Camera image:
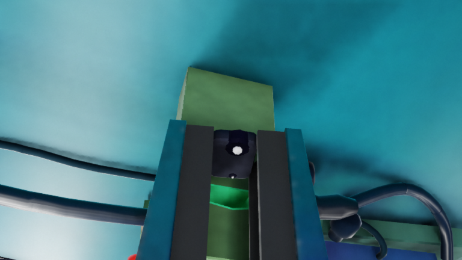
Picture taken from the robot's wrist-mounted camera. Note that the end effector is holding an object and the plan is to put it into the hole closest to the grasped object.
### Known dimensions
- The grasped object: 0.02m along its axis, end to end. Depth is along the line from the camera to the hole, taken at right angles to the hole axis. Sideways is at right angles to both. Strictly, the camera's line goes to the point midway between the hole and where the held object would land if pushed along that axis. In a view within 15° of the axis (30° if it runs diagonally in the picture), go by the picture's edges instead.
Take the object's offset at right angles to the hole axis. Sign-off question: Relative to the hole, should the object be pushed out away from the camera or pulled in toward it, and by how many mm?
In toward the camera, 4 mm
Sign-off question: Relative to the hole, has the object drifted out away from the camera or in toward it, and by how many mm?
Out away from the camera, 4 mm
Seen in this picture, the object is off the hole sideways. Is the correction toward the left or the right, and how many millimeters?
Toward the right, 4 mm
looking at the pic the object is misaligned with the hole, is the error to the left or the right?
to the left
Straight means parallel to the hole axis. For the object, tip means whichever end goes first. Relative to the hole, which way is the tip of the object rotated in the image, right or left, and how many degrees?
Right, 10 degrees
